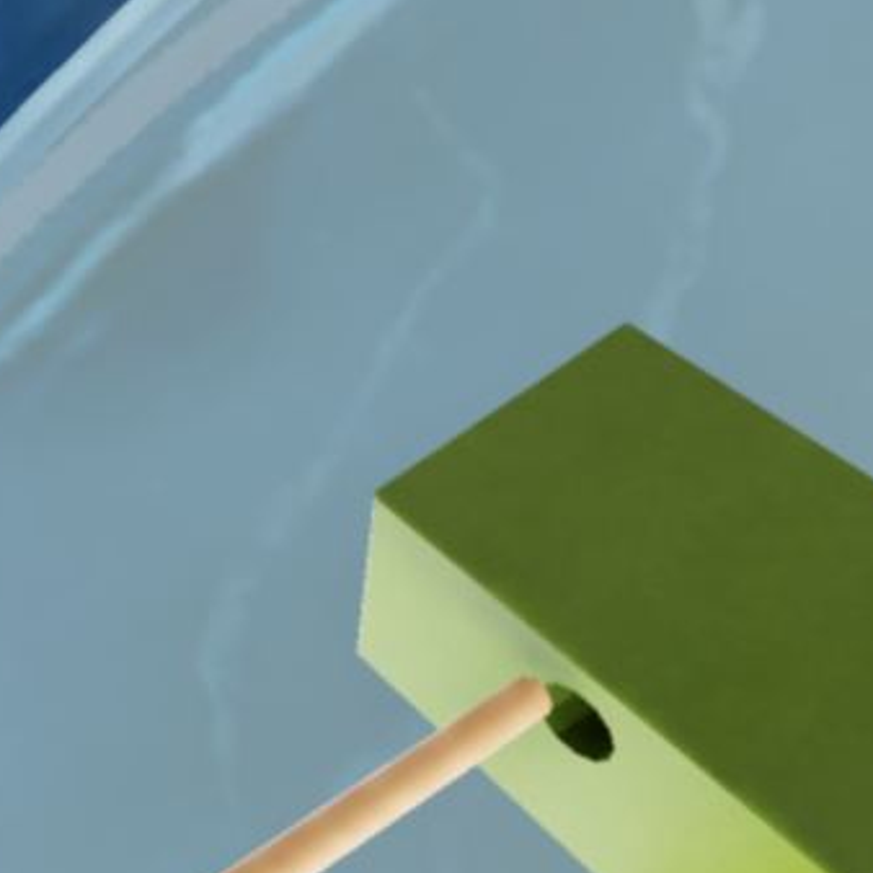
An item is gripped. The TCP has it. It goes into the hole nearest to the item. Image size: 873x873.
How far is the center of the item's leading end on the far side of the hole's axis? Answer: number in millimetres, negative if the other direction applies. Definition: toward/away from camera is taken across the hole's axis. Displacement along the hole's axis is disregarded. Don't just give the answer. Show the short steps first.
Leading end at (538, 691), hole at (574, 722)
Gap along the axis ≈ 3.5 mm
Pushed straight in, it lands at (563, 674)
Its miss has a component of 23.1 px toward the camera
Scale that way ≈ 4.38 px/mm
Offset = 23.1 / 4.38 = 5.3 mm
Answer: -5.3

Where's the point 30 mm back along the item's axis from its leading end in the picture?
(324, 836)

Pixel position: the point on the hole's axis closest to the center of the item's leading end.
(550, 738)

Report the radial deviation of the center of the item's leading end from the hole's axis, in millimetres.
7.3 mm
